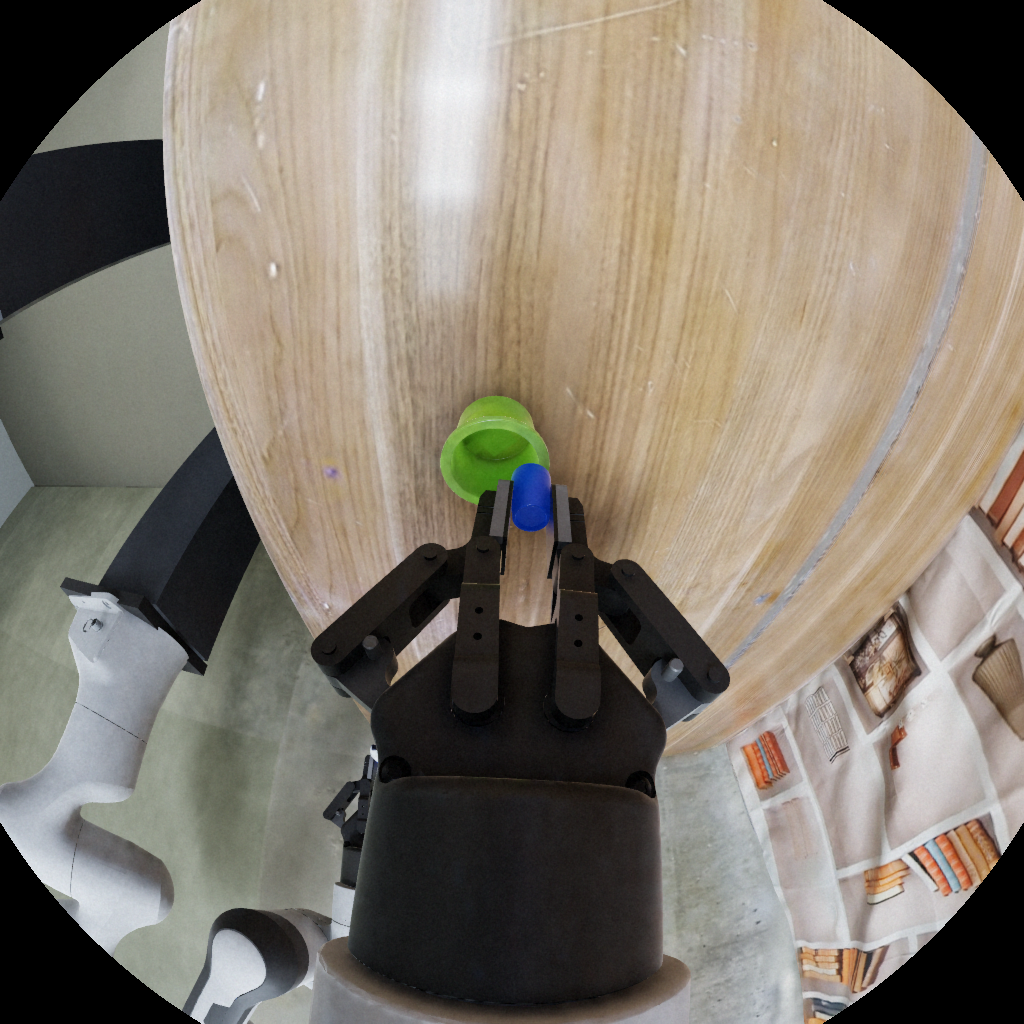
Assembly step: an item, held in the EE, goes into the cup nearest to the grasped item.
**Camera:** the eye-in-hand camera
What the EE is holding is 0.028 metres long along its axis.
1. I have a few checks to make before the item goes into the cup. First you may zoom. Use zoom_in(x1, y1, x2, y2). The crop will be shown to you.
zoom_in(370, 310, 670, 610)
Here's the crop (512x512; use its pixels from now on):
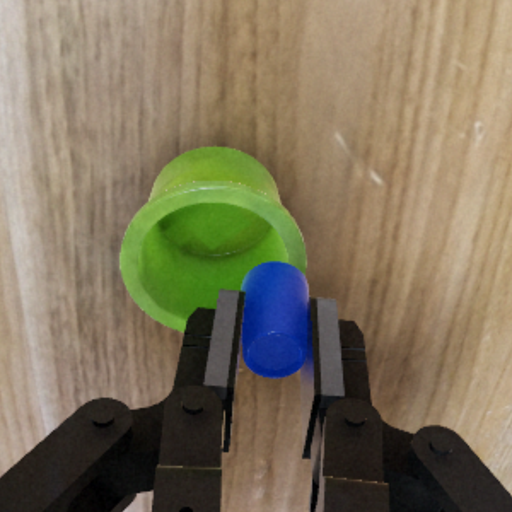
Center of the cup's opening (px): (213, 268)
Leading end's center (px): (274, 288)
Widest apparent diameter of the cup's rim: 151 px
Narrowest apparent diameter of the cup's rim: 121 px
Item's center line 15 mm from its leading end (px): (274, 322)
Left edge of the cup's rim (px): (137, 271)
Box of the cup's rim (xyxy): [137, 203, 289, 325]
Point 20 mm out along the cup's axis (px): (211, 315)
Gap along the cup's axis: 3 mm
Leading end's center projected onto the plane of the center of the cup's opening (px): (274, 280)

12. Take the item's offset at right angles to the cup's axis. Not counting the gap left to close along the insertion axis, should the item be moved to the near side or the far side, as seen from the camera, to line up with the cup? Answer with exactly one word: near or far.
near

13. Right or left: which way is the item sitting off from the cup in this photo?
right

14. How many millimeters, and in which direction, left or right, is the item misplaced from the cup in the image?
17 mm, right

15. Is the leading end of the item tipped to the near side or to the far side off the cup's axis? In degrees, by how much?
1.3° to the far side

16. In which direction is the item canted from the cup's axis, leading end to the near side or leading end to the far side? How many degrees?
1.3° to the far side

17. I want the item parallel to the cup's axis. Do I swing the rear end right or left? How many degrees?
3.2° right

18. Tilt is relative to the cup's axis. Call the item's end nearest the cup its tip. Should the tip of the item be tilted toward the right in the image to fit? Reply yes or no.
no
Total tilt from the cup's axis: 3.4°
